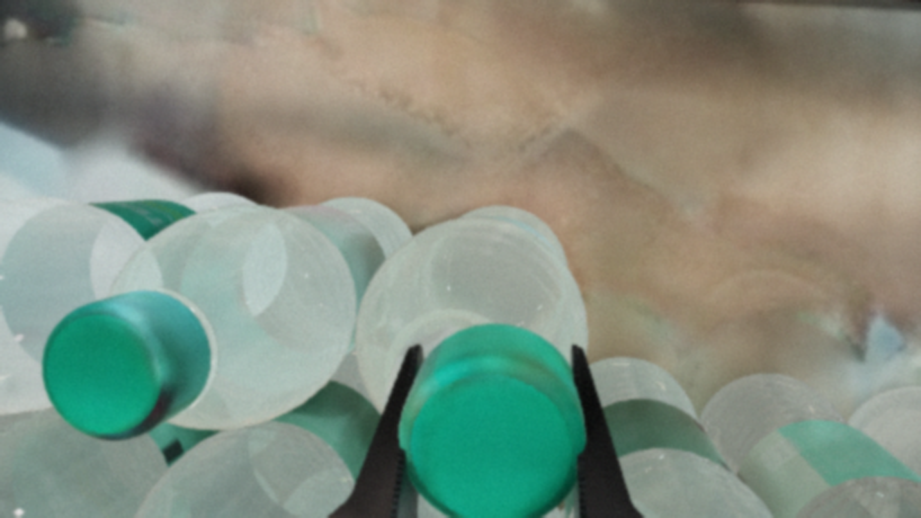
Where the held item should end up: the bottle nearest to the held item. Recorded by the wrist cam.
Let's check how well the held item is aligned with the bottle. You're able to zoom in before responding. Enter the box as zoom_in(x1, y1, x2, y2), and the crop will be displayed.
zoom_in(330, 148, 700, 518)
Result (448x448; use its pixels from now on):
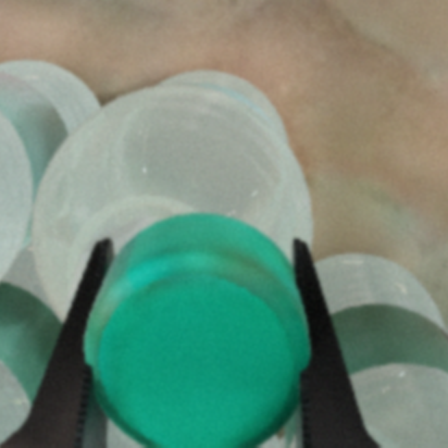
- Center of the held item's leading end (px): (201, 308)
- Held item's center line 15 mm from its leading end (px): (196, 355)
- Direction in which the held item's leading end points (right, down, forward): [0.10, -0.23, 0.97]
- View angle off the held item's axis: 25°
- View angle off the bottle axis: 19°
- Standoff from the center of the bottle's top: 12.9 mm
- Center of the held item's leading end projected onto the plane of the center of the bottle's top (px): (206, 284)
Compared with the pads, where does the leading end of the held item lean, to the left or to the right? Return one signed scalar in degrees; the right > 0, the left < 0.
0
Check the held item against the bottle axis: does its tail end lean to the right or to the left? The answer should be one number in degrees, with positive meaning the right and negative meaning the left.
2
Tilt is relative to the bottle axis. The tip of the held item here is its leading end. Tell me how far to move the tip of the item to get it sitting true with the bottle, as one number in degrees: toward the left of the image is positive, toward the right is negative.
-2°
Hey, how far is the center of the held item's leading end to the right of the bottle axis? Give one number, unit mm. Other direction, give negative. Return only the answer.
9.9
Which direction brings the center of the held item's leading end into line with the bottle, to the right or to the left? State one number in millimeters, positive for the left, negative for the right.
9.9
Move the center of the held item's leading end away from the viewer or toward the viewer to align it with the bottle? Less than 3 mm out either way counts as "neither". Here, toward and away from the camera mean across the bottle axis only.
Away
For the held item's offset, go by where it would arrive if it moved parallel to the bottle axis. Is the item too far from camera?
No
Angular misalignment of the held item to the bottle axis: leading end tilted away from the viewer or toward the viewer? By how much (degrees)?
Toward, 7°
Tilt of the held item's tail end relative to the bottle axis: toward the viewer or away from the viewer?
Away
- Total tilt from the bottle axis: 7°
